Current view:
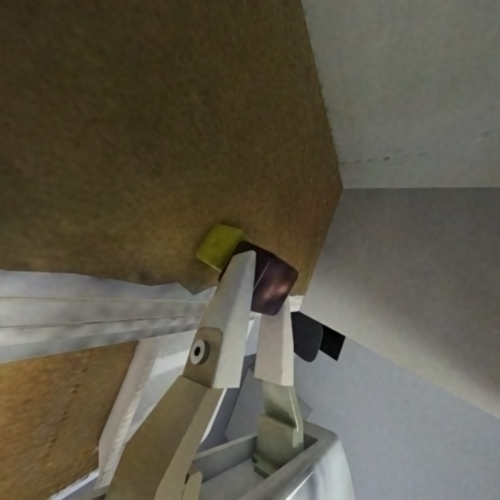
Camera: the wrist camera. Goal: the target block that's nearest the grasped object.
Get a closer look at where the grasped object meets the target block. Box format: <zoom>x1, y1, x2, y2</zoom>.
<zoom>170, 210, 300, 340</zoom>
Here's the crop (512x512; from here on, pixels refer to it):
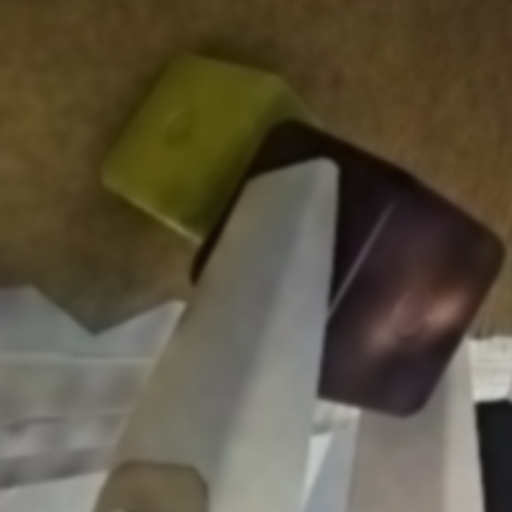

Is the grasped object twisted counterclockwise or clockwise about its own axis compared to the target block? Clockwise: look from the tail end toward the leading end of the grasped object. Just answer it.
counterclockwise

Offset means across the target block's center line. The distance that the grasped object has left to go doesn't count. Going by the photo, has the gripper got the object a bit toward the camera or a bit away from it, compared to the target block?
A bit toward the camera, 2 mm.

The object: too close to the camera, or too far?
Too close

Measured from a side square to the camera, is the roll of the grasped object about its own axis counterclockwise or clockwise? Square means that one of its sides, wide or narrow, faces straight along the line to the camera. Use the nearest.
counterclockwise

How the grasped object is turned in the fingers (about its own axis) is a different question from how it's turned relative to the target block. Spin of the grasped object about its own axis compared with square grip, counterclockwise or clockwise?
counterclockwise

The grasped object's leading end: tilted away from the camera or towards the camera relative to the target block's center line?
away

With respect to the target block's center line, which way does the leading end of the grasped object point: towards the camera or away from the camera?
away

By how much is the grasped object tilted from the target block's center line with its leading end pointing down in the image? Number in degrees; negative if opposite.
-7
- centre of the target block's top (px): (282, 188)
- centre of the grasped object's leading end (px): (291, 223)
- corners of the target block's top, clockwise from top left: (280, 75), (356, 159), (284, 287), (187, 224)
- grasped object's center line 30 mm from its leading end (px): (390, 296)
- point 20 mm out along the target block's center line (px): (355, 217)
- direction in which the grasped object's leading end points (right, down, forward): [-0.56, -0.30, 0.77]
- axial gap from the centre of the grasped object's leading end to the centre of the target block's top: 7 mm
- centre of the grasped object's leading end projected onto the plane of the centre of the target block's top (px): (266, 212)
